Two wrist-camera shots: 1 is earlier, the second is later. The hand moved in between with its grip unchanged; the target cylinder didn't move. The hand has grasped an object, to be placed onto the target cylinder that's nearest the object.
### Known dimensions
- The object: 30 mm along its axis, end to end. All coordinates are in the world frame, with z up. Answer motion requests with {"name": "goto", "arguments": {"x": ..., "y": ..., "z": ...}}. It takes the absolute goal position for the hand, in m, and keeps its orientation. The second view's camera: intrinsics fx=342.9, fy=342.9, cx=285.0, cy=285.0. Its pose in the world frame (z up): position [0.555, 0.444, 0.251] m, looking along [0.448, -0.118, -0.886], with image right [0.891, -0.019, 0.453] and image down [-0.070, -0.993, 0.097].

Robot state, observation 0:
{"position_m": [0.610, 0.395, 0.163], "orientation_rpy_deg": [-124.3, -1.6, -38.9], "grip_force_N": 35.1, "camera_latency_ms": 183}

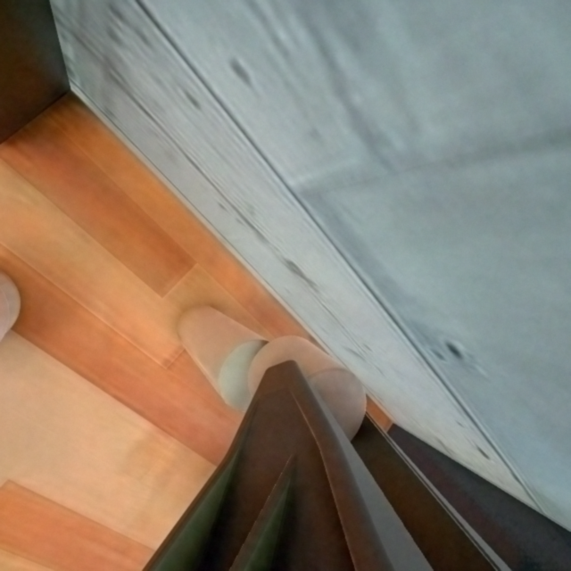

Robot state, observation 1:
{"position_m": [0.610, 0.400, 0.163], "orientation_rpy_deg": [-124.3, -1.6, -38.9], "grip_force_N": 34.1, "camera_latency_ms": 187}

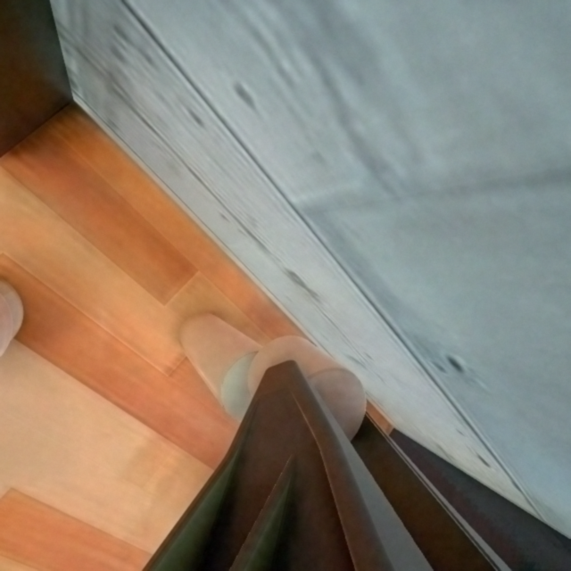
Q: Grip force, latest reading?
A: 34.1 N

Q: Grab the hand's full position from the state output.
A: [0.610, 0.400, 0.163]

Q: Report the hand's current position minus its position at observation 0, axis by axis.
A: [0.000, 0.005, 0.000]
